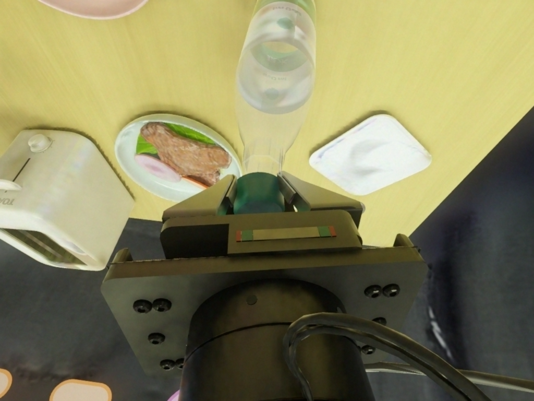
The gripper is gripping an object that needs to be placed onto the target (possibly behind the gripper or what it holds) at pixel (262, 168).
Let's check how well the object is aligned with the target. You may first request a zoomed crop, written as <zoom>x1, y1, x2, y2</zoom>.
<zoom>200, 140, 300, 240</zoom>
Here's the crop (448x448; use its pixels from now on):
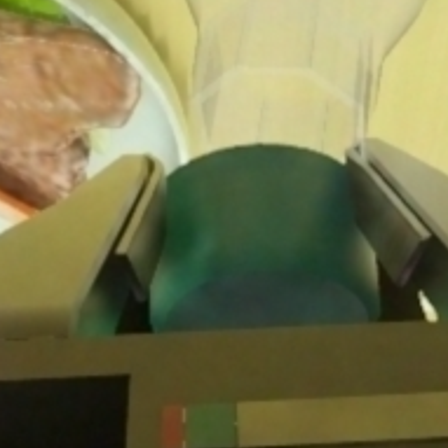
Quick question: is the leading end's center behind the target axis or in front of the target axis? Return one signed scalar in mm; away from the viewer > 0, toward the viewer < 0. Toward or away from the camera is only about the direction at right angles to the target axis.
10.8
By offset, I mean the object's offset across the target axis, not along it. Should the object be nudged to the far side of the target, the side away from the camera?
No
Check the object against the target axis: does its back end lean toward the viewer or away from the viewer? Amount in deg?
2.0° toward
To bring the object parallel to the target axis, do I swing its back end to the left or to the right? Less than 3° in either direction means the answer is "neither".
left
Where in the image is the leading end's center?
[261, 218]
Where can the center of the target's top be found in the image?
[279, 127]
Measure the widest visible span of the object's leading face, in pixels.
229
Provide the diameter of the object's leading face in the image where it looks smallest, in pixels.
141
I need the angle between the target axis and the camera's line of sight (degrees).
49.1
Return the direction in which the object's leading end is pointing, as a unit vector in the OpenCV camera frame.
[-0.05, -0.81, 0.59]
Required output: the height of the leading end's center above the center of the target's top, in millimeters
7.8
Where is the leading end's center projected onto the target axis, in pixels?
[272, 171]
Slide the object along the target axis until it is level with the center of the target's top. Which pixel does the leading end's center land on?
[267, 175]
